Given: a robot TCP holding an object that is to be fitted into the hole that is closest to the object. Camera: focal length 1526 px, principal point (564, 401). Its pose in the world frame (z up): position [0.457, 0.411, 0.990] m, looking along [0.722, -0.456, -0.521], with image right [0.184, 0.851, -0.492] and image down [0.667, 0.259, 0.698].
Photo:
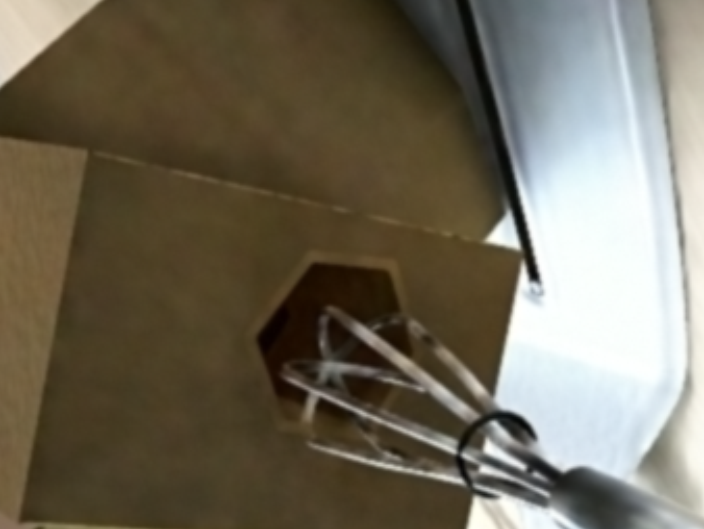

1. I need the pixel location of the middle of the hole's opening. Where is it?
(338, 347)
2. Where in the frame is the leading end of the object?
(327, 365)
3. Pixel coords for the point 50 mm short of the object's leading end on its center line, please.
(504, 460)
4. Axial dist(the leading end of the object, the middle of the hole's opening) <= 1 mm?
yes
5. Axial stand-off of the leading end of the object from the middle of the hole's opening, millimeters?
0.6 mm
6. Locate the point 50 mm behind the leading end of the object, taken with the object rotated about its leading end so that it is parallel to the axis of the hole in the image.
(587, 450)
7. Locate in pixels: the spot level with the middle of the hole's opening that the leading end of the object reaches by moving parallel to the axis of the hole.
(324, 364)
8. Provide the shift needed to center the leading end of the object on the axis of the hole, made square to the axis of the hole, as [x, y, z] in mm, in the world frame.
[-0.6, 0.4, -2.7]
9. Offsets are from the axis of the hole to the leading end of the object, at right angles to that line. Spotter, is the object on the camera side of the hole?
Yes
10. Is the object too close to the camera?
Yes.
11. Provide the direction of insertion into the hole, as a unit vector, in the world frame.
[0.31, -0.92, -0.22]
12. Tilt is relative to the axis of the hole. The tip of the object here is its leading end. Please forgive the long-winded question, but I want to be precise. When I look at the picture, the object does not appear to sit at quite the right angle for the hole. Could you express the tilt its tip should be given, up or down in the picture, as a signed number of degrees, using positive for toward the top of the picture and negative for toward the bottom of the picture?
-4°
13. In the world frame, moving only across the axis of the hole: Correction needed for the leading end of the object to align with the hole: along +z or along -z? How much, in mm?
-z, 2.7 mm
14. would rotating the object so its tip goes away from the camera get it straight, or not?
no
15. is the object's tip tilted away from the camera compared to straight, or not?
yes
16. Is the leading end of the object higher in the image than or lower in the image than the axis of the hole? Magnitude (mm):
lower, 2.6 mm
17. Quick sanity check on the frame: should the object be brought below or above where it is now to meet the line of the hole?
Above
